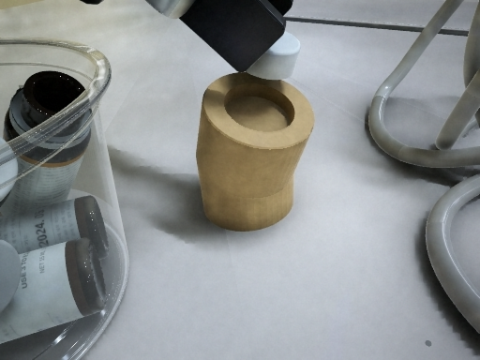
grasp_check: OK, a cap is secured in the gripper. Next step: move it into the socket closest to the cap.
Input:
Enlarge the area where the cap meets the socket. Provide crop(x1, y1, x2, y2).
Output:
crop(180, 20, 340, 180)
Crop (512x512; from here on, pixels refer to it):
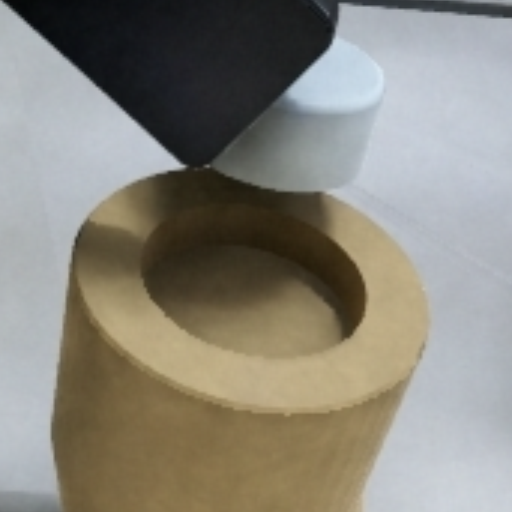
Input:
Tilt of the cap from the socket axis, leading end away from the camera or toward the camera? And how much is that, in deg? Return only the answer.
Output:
Toward, 6°
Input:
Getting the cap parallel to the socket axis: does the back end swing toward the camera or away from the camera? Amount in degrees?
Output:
Toward, 6°
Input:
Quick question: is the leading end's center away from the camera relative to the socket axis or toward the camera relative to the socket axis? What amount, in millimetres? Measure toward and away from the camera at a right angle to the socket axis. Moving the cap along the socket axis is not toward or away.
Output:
Away, 14.1 mm
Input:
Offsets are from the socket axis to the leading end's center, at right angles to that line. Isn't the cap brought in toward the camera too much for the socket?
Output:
No
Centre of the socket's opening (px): (254, 276)
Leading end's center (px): (272, 142)
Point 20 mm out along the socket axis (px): (295, 123)
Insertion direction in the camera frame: [-0.17, 0.62, 0.76]
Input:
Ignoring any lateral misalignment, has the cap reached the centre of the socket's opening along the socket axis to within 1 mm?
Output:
No
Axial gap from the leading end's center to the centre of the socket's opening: 8.1 mm
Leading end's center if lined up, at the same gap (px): (270, 218)
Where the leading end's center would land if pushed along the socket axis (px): (257, 200)
